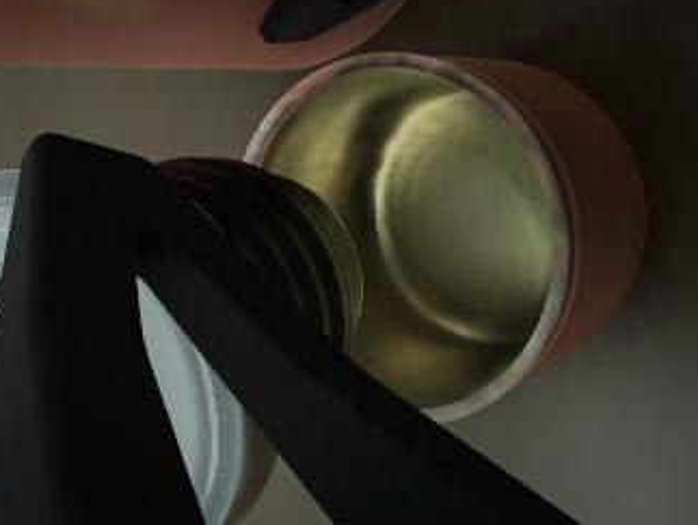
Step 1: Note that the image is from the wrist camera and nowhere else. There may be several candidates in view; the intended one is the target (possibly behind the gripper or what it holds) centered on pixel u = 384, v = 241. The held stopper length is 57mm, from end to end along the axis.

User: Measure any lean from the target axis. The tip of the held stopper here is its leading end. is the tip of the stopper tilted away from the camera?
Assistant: yes
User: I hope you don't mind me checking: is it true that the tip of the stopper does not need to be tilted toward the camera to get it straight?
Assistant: No
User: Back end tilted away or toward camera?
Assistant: toward
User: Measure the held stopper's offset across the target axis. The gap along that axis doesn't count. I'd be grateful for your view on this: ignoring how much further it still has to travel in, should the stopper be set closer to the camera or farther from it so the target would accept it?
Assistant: closer
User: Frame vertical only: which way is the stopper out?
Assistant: Toward the bottom
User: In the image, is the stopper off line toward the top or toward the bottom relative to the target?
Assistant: Toward the bottom
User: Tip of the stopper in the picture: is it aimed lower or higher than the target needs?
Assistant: higher
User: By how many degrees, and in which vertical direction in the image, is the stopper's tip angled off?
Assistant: 7° up
